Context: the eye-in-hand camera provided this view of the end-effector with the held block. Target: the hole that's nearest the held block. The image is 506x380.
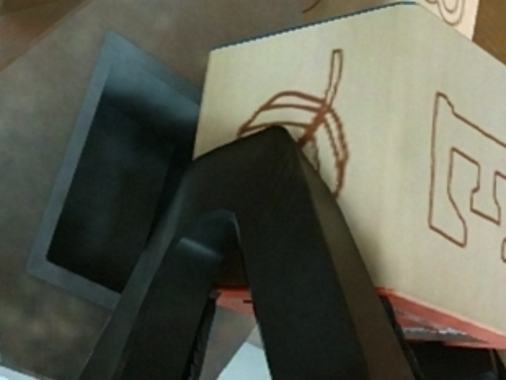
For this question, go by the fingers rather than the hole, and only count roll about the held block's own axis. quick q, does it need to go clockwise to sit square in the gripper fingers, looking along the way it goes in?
yes

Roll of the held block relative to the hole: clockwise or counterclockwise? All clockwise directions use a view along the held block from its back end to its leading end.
counterclockwise

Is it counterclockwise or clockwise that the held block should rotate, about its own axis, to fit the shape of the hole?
clockwise

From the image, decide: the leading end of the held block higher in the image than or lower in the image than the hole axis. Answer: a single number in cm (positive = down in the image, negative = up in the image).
0.0

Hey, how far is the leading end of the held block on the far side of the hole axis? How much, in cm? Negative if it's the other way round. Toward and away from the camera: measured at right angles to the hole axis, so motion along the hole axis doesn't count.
0.0

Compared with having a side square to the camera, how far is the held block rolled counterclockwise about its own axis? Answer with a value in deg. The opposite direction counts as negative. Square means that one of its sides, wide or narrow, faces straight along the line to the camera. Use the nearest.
-19

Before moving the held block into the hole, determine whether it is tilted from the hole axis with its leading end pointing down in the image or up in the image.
down

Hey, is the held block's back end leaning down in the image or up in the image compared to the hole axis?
up
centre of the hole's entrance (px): x=159, y=194
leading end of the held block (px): x=267, y=197
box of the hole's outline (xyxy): [44, 50, 251, 331]
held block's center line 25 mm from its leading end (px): x=442, y=183
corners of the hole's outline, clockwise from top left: x=116, y=50, x=251, y=141, x=201, y=331, x=44, y=259
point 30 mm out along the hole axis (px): x=328, y=193

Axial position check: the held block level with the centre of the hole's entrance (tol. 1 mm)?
no
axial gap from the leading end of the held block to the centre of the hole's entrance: 2.0 cm
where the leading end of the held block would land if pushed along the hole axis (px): x=160, y=197
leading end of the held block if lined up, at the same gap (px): x=266, y=193
